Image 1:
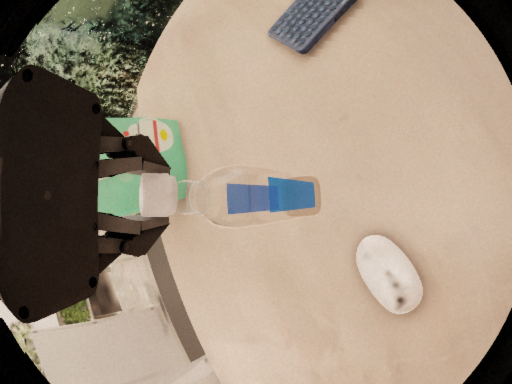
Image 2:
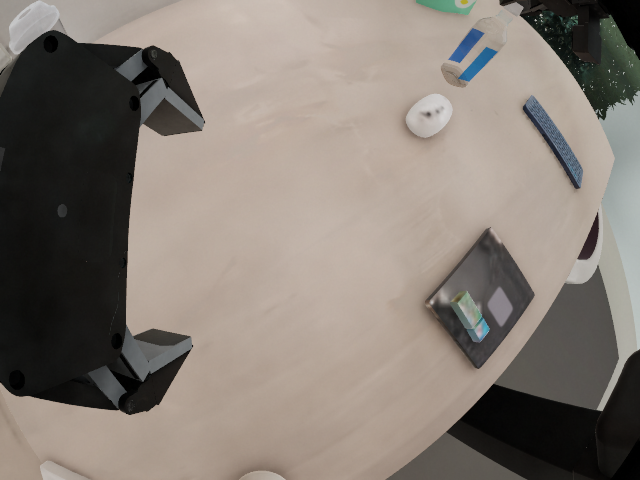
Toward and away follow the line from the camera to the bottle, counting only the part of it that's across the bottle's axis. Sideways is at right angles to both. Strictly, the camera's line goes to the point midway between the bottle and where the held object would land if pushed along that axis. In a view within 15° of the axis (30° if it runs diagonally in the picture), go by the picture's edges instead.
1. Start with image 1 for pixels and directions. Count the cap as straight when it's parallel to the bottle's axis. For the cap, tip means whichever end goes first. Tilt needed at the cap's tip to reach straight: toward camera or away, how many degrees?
Away, 14°
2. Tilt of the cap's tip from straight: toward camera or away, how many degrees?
Toward, 14°
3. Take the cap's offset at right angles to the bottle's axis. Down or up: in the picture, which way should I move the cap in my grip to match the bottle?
down
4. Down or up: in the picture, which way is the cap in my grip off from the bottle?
up
